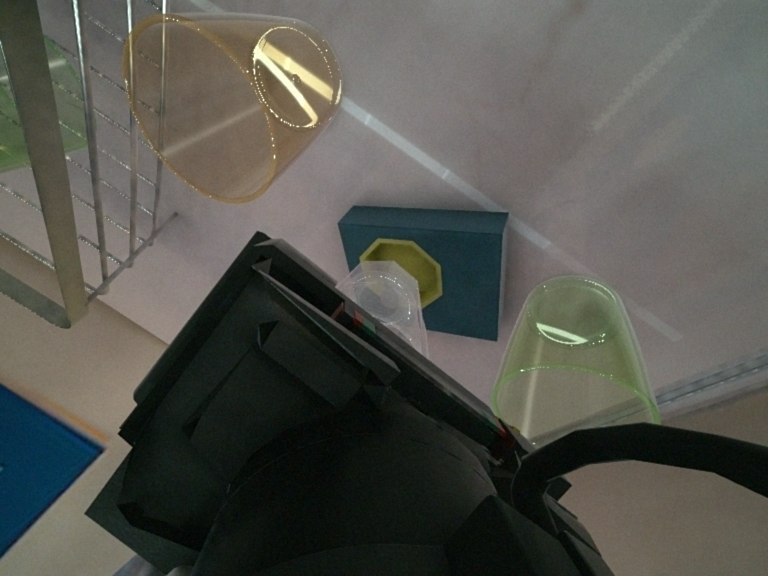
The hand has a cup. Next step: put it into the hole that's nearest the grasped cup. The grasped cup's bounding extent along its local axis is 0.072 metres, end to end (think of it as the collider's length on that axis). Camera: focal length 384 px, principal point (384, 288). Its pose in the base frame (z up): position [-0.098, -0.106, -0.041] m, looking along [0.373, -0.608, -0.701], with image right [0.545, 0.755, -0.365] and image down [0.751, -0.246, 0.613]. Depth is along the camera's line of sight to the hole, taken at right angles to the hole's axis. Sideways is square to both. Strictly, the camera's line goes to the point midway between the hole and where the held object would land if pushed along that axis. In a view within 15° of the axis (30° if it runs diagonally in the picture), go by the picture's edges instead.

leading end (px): (381, 295)
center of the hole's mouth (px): (400, 275)
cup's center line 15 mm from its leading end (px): (377, 307)
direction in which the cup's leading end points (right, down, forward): [0.15, -0.43, 0.89]
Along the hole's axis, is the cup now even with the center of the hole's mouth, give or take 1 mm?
no
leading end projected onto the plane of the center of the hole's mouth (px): (396, 269)
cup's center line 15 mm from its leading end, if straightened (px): (371, 312)
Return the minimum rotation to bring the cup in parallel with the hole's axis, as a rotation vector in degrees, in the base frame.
[19, 5, 0]
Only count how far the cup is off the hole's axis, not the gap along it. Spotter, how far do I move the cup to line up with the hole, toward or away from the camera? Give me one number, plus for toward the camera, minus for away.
-2.8 mm
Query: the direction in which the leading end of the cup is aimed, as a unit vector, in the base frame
[0.09, -0.32, -0.94]
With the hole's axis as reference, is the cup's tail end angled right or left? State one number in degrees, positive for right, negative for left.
6
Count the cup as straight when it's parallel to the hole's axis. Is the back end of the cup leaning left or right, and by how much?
Right, 6°
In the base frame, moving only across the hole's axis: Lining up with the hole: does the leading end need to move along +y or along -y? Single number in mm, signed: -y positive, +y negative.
0.1
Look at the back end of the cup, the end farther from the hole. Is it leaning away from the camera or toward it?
Toward it
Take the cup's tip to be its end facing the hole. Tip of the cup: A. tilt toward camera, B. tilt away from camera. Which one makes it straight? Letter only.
A
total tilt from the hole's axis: 19 deg
